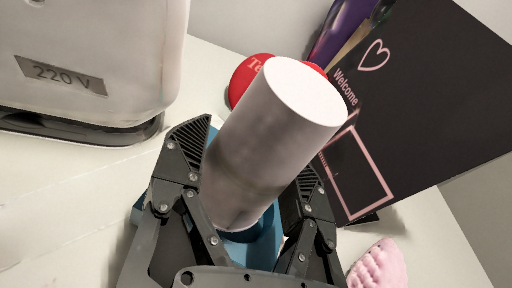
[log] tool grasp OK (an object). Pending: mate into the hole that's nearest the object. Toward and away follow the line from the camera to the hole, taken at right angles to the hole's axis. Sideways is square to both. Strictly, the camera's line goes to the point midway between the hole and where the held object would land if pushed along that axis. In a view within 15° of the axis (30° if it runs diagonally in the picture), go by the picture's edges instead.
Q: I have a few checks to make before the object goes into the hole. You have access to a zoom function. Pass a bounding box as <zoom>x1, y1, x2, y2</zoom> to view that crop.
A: <zoom>50, 8, 330, 288</zoom>
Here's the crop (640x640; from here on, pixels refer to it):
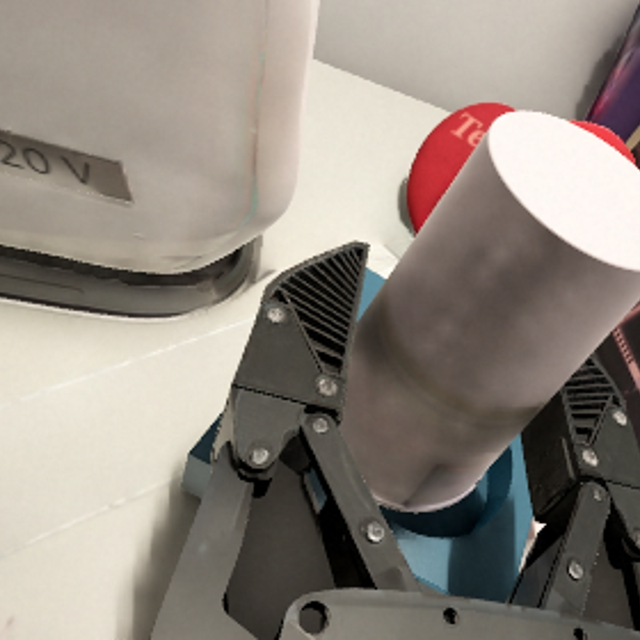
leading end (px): (405, 417)
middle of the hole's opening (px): (434, 444)
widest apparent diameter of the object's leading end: 192 px
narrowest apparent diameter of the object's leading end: 161 px
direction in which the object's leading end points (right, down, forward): [-0.44, 0.60, 0.67]
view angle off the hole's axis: 33.7°
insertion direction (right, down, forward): [-0.44, 0.58, 0.69]
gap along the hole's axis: 18.5 mm
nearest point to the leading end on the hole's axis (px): (452, 425)
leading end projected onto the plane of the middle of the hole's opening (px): (389, 437)
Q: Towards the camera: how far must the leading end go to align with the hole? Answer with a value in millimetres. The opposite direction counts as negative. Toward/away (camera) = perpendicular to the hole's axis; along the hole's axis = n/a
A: -11.9
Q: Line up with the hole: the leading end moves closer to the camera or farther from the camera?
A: farther
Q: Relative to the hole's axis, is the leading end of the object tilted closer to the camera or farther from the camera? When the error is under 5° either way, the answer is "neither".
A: neither
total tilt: 1.7°
